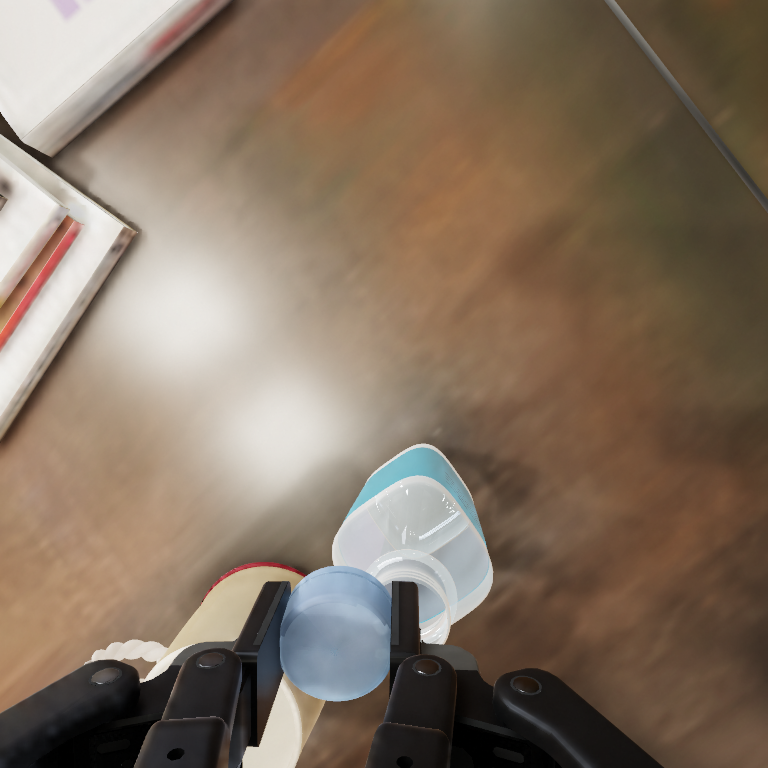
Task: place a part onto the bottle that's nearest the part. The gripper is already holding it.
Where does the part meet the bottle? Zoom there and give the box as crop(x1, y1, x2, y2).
crop(140, 410, 470, 740)
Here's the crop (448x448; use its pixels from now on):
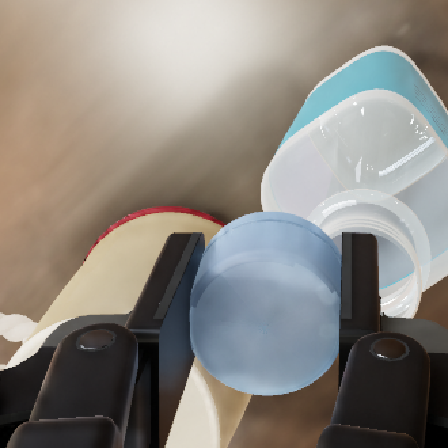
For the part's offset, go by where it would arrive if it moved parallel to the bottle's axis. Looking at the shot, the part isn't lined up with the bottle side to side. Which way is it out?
Left
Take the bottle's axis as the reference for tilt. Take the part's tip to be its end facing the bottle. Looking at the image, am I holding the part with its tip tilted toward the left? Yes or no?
Yes
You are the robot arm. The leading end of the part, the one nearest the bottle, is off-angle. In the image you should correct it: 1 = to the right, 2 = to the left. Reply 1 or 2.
1
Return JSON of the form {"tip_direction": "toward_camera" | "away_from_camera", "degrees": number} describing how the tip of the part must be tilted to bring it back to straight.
{"tip_direction": "away_from_camera", "degrees": 6}
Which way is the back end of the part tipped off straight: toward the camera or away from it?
The back end is tipped away from the camera.
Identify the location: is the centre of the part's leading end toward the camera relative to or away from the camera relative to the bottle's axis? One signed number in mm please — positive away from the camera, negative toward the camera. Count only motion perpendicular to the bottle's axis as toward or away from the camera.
-1.7
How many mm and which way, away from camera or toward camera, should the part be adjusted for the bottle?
1.7 mm away from the camera.
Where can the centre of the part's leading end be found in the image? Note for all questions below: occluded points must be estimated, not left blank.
(272, 279)
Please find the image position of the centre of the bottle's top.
(360, 287)
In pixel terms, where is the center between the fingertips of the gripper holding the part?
(272, 278)
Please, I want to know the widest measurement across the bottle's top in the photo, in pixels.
125 px
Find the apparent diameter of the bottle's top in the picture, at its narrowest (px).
118 px
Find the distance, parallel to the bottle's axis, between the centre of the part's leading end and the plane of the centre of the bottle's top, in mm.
10.4 mm
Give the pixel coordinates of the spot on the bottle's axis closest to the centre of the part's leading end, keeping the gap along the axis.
(357, 310)
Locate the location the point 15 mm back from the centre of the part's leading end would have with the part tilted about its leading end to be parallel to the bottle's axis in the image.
(259, 315)
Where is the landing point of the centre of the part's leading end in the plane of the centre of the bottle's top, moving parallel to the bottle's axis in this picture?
(280, 258)
